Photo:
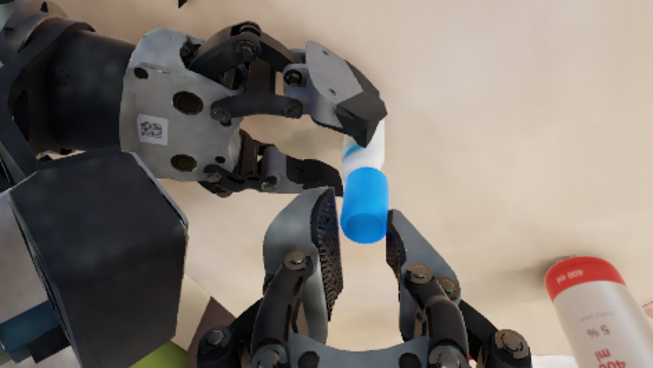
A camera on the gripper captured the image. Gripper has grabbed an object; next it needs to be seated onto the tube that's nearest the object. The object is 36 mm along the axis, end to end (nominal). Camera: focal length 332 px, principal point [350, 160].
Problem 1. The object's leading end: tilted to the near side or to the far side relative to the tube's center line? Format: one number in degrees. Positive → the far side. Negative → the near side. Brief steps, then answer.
If it were straight, the object would be seen about 42° from end-on
It's seen about 34° from end-on
Its back end leans 42 - 34 = 8° to the near side, so its leading end points to the far side
Final answer: +8

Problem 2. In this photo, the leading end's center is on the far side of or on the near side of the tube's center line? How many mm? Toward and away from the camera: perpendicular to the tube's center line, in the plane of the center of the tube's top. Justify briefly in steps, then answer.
Leading end at [366, 185], tube at [360, 177]
Gap along the axis ≈ 2.8 mm
Pushed straight on, it lands at [367, 181]
Its miss has a component of 3.5 px to the far side
Scale that way ≈ 1.31 px/mm
Offset = 3.5 / 1.31 = 2.7 mm
Final answer: Far side, 2.7 mm

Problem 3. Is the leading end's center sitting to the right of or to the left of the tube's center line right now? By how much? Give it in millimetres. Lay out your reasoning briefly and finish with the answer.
Leading end at [366, 185], tube at [360, 177]
Gap along the axis ≈ 2.8 mm
Pushed straight on, it lands at [367, 181]
Its miss has a component of 6.4 px right
Scale that way ≈ 1.75 px/mm
Offset = 6.4 / 1.75 = 3.7 mm
Final answer: Right, 3.7 mm

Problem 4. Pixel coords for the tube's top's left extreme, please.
[341, 176]

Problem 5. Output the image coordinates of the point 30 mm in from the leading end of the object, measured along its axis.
[365, 219]

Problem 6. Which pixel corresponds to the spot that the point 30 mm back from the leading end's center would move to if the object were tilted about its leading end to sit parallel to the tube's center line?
[364, 225]
